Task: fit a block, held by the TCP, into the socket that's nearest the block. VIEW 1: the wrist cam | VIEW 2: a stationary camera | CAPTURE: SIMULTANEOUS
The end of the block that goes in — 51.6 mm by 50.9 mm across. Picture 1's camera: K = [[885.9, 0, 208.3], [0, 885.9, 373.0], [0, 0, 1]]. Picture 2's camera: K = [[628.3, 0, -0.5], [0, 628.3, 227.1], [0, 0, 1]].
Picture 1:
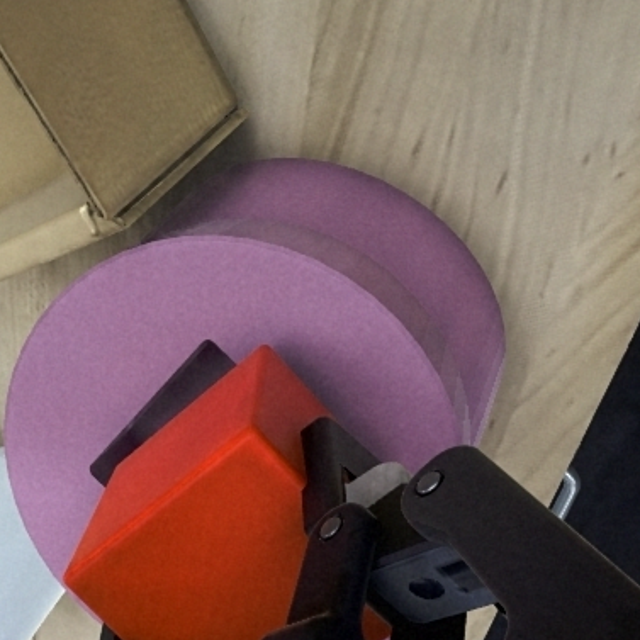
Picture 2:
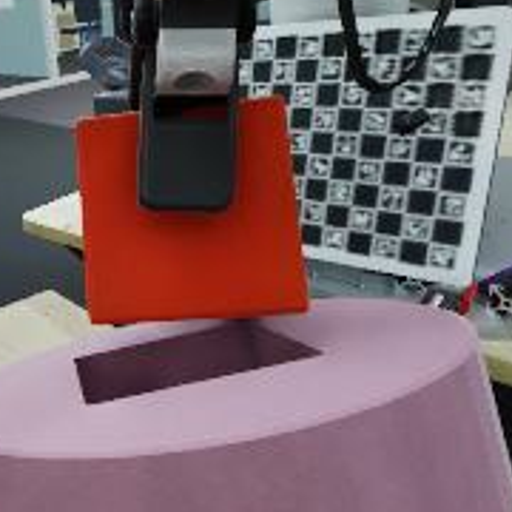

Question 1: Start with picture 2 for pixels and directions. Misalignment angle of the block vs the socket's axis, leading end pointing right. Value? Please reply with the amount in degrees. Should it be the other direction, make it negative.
-8

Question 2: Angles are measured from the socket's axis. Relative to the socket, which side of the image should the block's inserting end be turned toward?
Right

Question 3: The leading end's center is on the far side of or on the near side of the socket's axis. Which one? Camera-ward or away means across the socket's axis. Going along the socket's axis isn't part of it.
far side

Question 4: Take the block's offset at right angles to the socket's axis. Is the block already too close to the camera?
No

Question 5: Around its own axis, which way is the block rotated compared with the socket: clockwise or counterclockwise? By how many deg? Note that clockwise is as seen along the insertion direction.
clockwise, 7°

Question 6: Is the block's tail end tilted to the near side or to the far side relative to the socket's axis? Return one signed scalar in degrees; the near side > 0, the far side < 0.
-7

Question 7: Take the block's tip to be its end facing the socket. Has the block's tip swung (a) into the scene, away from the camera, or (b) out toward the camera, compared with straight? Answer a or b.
b
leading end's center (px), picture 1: (256,478)
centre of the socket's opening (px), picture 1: (217,475)
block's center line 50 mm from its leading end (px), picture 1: (240,589)
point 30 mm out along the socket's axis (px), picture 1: (179,526)
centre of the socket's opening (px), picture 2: (178,356)
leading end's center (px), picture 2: (187,316)
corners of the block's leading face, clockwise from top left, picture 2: (89,326), (99,318), (265,308), (312,313)
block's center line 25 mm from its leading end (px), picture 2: (178,226)
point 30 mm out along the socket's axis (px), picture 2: (151,243)
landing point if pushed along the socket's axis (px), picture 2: (194,343)
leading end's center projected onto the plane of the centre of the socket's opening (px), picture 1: (263,466)
